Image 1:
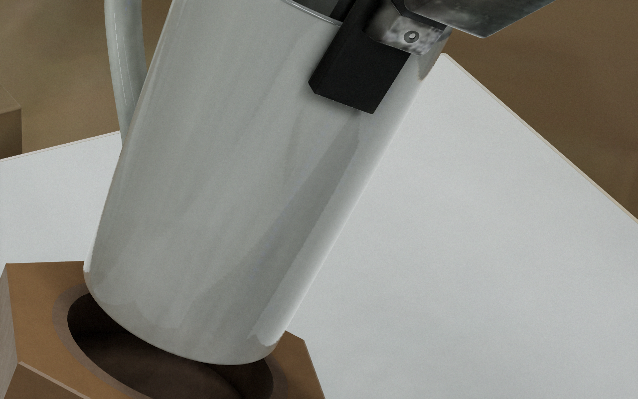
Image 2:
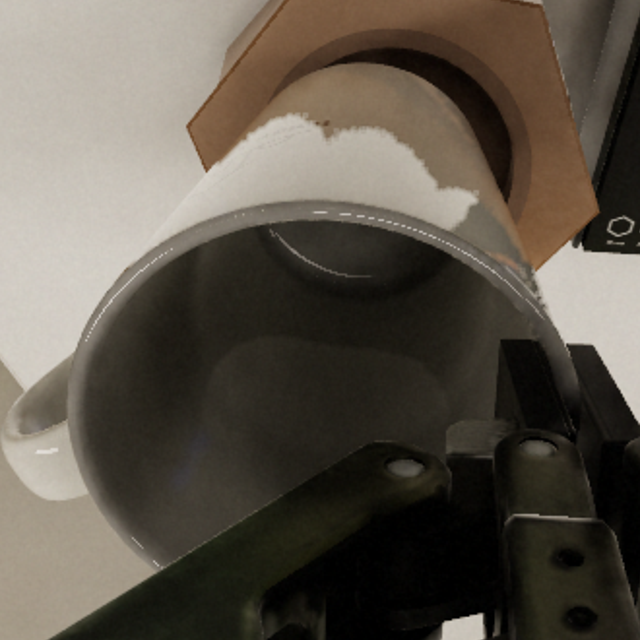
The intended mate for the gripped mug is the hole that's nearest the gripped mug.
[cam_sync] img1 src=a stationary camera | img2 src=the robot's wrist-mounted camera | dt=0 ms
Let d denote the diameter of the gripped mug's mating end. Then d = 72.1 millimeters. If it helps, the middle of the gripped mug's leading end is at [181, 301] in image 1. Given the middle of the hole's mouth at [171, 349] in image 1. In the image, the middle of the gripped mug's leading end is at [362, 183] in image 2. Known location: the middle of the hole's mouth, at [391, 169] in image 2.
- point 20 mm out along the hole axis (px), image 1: [192, 299]
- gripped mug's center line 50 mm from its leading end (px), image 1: [237, 176]
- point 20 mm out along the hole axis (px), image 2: [385, 191]
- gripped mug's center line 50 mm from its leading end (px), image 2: [352, 253]
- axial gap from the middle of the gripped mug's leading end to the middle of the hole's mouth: 0.0149 m
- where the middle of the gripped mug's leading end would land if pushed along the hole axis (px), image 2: [368, 167]
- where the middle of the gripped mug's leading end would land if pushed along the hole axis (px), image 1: [166, 338]
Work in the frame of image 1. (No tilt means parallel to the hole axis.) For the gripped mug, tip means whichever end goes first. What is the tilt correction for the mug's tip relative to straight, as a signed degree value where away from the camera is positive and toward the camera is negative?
-3.4°
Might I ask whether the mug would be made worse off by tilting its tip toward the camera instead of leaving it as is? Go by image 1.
No
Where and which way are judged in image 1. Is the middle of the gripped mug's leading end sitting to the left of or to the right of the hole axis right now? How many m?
left, 0.0031 m
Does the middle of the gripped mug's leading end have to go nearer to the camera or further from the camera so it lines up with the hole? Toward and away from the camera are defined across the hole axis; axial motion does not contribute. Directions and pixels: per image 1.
nearer
